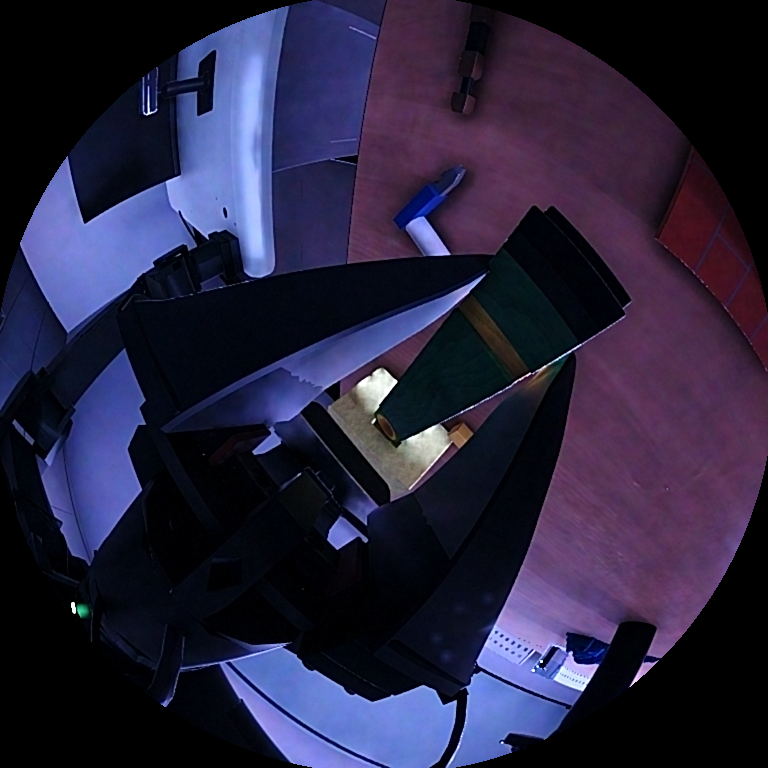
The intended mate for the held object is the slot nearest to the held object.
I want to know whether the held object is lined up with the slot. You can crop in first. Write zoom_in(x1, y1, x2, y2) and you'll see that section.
zoom_in(310, 320, 450, 460)
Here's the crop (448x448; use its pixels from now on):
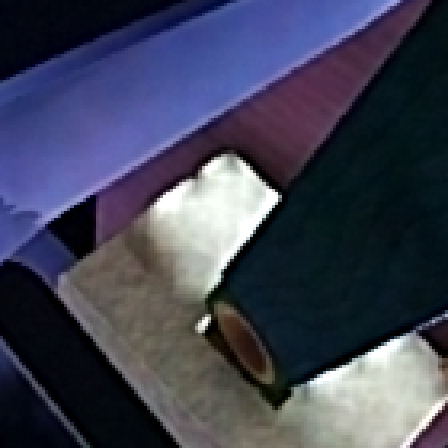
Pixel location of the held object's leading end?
x=240, y=347
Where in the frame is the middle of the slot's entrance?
x=244, y=360
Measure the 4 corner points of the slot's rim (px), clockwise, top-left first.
x=195, y=327, x=214, y=311, x=294, y=393, x=276, y=411
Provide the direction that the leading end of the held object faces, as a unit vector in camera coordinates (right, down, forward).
[-0.23, 0.34, 0.91]
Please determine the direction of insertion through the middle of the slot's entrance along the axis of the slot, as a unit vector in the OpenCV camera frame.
[-0.25, 0.49, 0.84]
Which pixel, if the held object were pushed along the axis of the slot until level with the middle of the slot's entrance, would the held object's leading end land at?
x=233, y=357
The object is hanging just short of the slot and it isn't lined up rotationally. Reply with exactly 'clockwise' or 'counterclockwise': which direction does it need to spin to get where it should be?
counterclockwise
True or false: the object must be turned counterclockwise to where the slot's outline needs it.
True
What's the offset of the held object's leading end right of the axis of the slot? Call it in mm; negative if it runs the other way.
-3.1
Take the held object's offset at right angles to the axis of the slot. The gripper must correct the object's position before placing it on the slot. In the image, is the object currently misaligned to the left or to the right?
To the left
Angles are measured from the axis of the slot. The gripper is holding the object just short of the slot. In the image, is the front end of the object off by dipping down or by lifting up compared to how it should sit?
up
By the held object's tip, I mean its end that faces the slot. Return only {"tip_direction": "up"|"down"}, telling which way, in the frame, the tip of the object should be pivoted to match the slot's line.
{"tip_direction": "down"}
